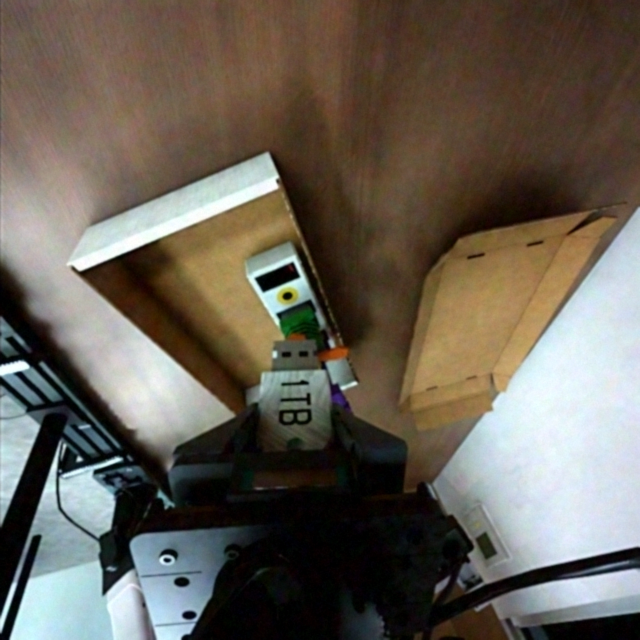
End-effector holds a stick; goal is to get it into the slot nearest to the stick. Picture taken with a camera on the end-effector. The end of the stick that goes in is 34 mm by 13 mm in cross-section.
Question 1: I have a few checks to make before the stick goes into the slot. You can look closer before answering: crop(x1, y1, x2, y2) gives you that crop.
crop(100, 200, 420, 520)
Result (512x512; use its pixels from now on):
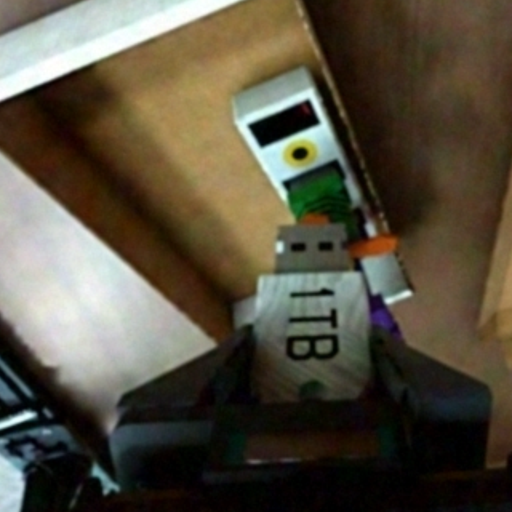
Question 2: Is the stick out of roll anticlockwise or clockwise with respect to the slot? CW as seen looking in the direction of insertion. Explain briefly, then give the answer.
Across its leading end, its midline runs from (279, 233) to (345, 231)
Matched to the slot, that would run from (281, 241) to (343, 222)
So it's rolled about 20° clockwise
Answer: Clockwise
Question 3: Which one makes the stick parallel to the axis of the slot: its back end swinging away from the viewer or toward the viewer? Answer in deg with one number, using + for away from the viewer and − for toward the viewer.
9
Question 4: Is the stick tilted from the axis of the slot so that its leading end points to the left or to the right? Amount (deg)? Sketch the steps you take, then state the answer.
Leading end at (312, 232)
50 mm back along its center line: (312, 308)
If it were straight, that would be at (333, 315)
The difference has a component of 18.3 px to the left
At about 2.31 px/mm, that's 18.3 / 2.31 = 7.9 mm
Its back end leans asin(7.9 / 50) = 9° that way, so its leading end points to the right
Answer: 9 degrees right
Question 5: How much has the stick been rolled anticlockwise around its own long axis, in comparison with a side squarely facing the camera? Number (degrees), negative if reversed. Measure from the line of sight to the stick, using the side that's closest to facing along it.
1
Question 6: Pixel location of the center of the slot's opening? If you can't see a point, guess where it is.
(284, 124)
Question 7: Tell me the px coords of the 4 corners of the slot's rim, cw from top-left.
(250, 125), (307, 101), (317, 122), (262, 145)
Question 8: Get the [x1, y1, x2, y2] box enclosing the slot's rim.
[250, 101, 317, 145]
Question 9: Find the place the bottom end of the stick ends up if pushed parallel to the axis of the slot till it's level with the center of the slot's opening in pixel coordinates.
(284, 124)
